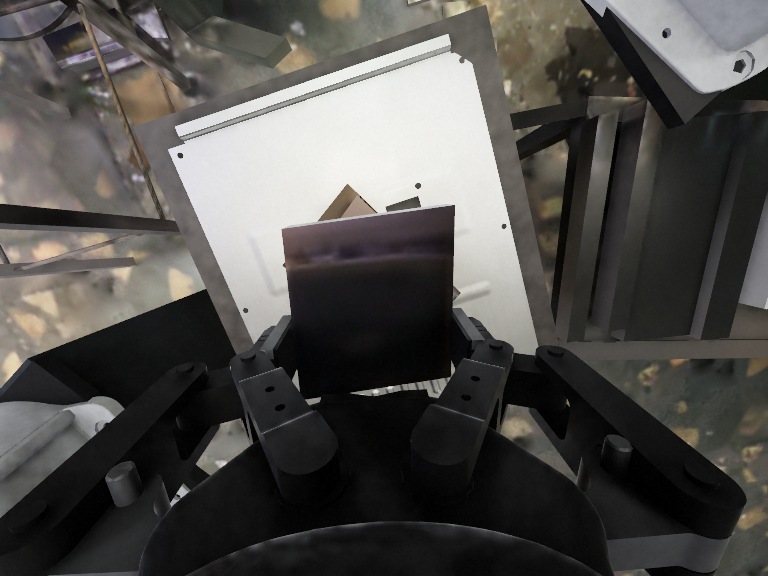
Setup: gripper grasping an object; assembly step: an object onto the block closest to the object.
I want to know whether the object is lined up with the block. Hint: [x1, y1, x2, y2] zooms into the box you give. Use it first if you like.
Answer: [120, 80, 510, 470]
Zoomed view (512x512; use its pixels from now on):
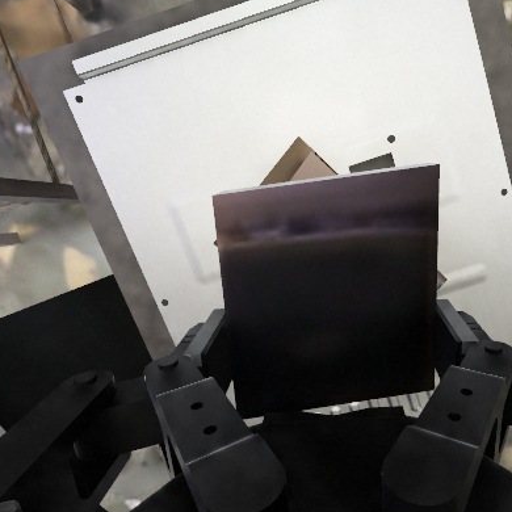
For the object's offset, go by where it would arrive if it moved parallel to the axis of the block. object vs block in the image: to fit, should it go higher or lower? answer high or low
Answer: low
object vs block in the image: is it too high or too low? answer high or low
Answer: high
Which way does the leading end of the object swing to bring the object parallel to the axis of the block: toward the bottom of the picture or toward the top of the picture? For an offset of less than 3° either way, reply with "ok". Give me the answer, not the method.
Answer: down
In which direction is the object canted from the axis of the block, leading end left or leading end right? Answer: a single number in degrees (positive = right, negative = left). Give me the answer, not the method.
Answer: -0.5
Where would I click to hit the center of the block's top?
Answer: [330, 273]
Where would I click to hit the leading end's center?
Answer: [329, 288]
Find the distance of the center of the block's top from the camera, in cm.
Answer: 20.3 cm
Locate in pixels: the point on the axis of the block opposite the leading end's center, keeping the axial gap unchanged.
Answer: [330, 300]
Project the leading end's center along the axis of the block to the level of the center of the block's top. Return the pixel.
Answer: [330, 263]
